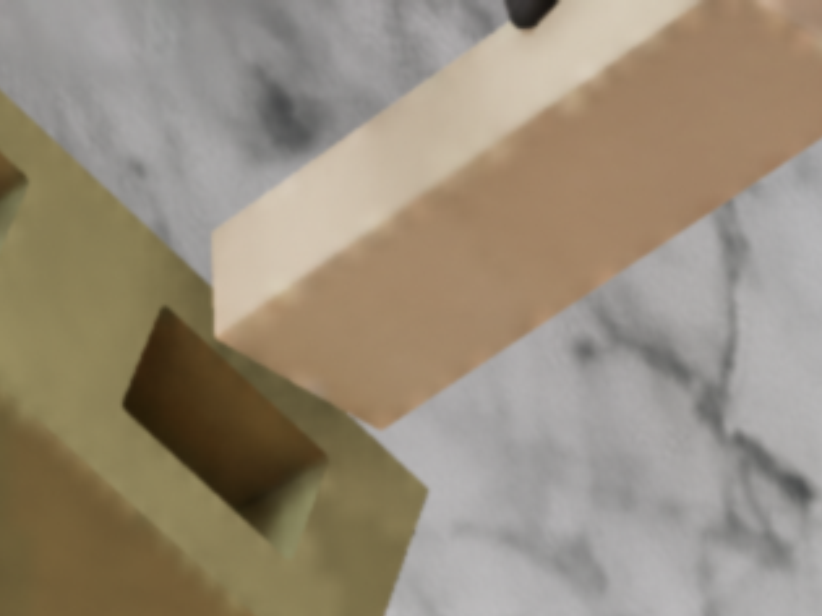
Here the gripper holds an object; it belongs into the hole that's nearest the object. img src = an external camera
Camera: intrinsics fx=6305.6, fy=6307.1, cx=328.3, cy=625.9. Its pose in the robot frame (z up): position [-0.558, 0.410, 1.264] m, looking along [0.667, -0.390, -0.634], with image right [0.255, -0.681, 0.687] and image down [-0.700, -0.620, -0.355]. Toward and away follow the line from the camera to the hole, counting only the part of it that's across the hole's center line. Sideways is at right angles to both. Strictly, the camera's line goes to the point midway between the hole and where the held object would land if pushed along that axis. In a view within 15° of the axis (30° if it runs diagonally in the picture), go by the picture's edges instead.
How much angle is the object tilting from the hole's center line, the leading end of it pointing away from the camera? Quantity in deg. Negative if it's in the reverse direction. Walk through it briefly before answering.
Leading end at (294, 333)
50 mm back along its center line: (628, 104)
If it were straight, that would be at (628, 145)
The difference has a component of 22.4 px further from the camera
At about 5.58 px/mm, that's 22.4 / 5.58 = 4.0 mm
Its tail end leans asin(4.0 / 50) = 5° that way, so its leading end points nearer to the camera
Final answer: -5

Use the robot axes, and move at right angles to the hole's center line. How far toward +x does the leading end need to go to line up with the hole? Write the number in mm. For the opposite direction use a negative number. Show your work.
Move toward the bottom of the picture ≈ 5.8 mm, along [-0.46, -0.89, 0.00]
Move further from the camera ≈ -3.6 mm, along [0.89, -0.46, 0.00]
x: 5.8 × -0.46 + -3.6 × 0.89 = -5.9 mm
Final answer: -5.9

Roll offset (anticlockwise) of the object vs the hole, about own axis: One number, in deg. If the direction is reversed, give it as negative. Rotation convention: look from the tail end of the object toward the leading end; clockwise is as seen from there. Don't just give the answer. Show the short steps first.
Across its leading end, its midline runs from (209, 284) to (378, 381)
Matched to the hole, that would run from (212, 260) to (376, 405)
So it's rolled about 17° anticlockwise
Final answer: 17

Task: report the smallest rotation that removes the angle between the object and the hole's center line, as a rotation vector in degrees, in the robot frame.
[2, -6, 0]

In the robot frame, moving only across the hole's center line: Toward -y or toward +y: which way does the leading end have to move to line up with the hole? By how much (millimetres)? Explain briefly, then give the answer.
Move toward the bottom of the picture ≈ 5.8 mm, along [-0.46, -0.89, 0.00]
Move further from the camera ≈ -3.6 mm, along [0.89, -0.46, 0.00]
y: 5.8 × -0.89 + -3.6 × -0.46 = -3.5 mm
Final answer: -y, 3.5 mm

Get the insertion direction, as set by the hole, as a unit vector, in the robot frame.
[0.00, 0.00, -1.00]

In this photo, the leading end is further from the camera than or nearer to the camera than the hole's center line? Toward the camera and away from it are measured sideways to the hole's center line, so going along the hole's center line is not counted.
further

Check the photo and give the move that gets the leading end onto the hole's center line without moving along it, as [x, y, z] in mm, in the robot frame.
[-5.8, -3.5, 0.0]

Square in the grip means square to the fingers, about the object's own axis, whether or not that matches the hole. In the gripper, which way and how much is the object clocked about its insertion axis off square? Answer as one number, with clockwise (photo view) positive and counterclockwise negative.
-5°

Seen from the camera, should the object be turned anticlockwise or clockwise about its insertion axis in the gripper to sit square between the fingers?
Clockwise

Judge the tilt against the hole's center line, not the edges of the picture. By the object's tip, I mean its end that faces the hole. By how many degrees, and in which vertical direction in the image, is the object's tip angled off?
4° down

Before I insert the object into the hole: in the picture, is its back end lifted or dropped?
Lifted
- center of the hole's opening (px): (227, 432)
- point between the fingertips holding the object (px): (589, 57)
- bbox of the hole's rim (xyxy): [120, 302, 330, 562]
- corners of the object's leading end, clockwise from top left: (207, 230), (375, 327), (381, 435), (211, 340)
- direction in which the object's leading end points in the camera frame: [-0.69, 0.44, 0.57]
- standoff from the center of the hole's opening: 12.0 mm
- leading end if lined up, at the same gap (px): (302, 390)
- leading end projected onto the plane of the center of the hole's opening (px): (219, 375)
